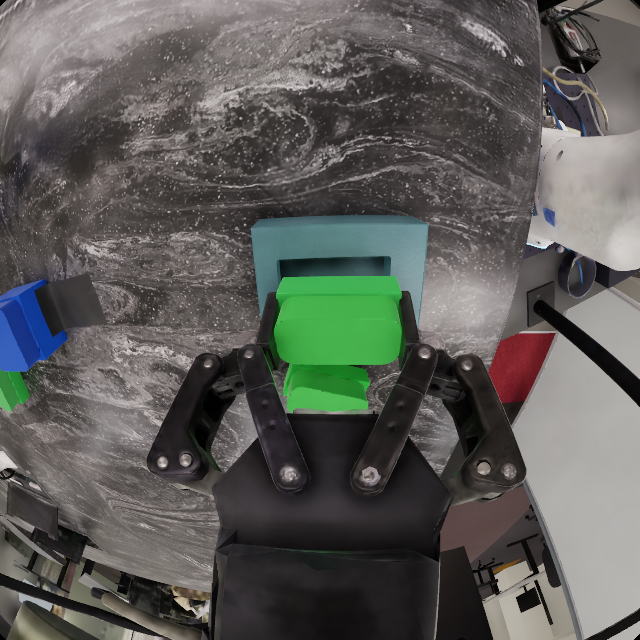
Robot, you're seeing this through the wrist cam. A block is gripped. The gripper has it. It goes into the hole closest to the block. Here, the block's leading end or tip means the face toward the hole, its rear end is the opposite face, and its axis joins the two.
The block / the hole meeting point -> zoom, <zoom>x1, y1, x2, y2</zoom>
<zoom>270, 220, 460, 410</zoom>
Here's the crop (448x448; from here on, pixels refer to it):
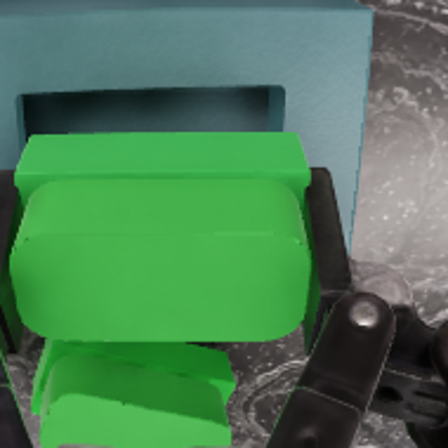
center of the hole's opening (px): [153, 155]
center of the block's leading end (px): [164, 189]
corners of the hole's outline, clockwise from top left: [14, 94], [286, 85], [278, 212], [25, 223]
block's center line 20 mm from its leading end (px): [162, 237]
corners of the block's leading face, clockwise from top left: [28, 134], [299, 131], [290, 242], [43, 242]
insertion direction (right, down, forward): [-0.04, -0.45, 0.89]
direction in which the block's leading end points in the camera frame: [0.08, -0.57, 0.82]
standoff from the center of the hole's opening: 11 mm
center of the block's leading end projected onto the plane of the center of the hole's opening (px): [160, 172]
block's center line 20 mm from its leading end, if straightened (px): [173, 226]
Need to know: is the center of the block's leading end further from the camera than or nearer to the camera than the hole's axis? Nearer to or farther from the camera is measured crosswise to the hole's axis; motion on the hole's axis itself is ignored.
further
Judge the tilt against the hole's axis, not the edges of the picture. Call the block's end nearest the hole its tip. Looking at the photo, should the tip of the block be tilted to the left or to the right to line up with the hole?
To the left.
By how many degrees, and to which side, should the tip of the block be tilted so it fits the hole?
8° to the left
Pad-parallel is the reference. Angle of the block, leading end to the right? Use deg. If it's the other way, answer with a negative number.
0
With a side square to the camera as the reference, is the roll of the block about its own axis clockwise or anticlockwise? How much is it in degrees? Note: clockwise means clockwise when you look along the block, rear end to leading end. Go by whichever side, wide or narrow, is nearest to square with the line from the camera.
anticlockwise, 3 degrees
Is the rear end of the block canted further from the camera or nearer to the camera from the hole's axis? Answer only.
further
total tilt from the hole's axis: 10 degrees
